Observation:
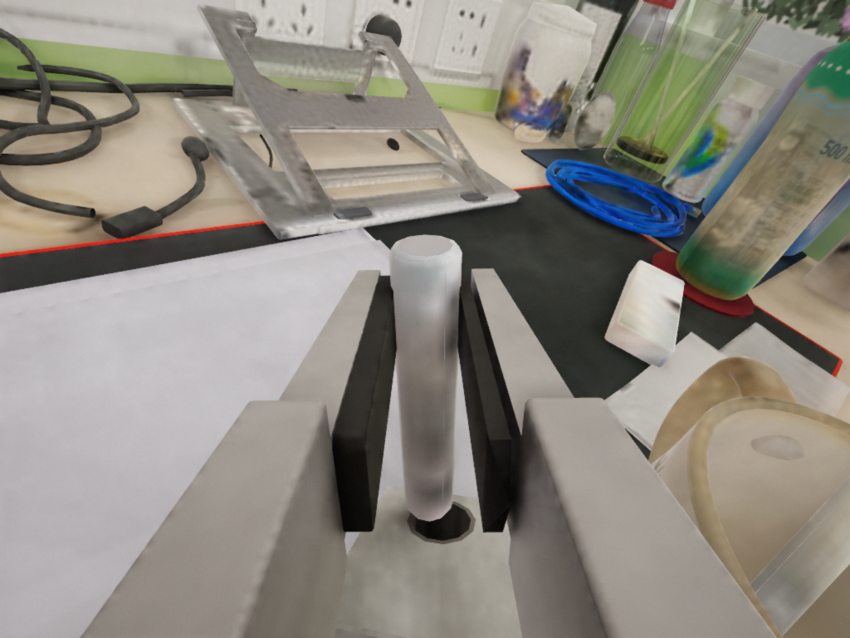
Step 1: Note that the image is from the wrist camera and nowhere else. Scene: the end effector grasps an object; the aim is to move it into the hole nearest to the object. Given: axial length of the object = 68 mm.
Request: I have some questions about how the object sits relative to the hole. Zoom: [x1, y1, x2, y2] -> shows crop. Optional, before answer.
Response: [250, 270, 570, 590]
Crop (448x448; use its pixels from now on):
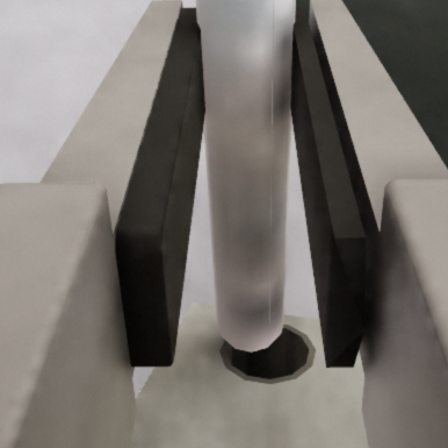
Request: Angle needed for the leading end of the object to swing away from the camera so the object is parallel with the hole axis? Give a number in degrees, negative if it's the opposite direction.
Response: -22
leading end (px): [250, 324]
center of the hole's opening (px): [267, 350]
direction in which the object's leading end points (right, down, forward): [0.01, 0.84, 0.54]
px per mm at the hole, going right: 5.6
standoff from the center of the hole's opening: 5.0 mm
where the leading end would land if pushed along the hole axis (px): [250, 349]
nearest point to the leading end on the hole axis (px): [267, 324]
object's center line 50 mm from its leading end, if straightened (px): [247, 42]
